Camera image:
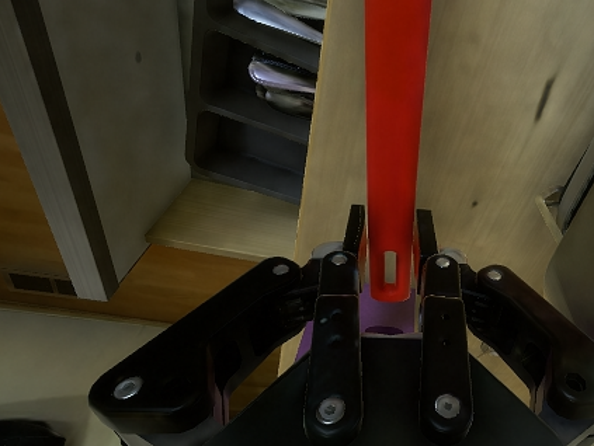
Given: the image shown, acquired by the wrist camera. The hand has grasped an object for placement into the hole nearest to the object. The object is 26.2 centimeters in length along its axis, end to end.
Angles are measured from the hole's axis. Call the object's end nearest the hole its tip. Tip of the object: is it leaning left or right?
Right.

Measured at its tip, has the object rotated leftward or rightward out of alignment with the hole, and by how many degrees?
Rightward, 3°

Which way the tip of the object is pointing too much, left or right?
It points too much to the right.
